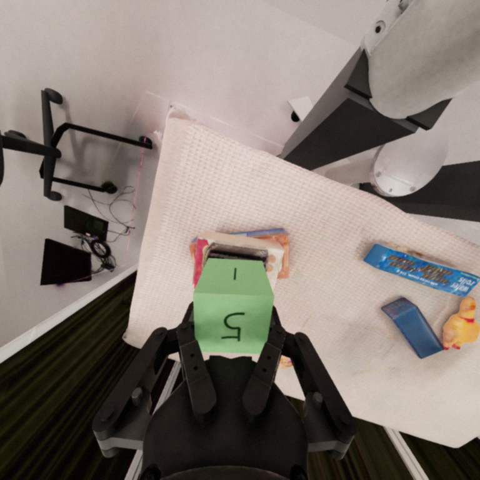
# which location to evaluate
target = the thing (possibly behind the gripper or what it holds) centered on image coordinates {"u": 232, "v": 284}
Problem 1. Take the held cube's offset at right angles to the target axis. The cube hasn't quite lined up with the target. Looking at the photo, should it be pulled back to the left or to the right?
It should be pulled back to the left.
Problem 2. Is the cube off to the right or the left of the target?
It's off to the right.
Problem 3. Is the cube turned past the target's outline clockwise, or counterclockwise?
counterclockwise
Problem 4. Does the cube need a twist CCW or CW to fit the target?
It needs a 4° twist CW.
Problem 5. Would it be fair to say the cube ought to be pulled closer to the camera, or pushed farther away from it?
pushed
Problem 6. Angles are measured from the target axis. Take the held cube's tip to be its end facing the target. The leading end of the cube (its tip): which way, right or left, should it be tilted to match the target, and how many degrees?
Right, 3°
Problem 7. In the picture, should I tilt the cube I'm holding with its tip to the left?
No
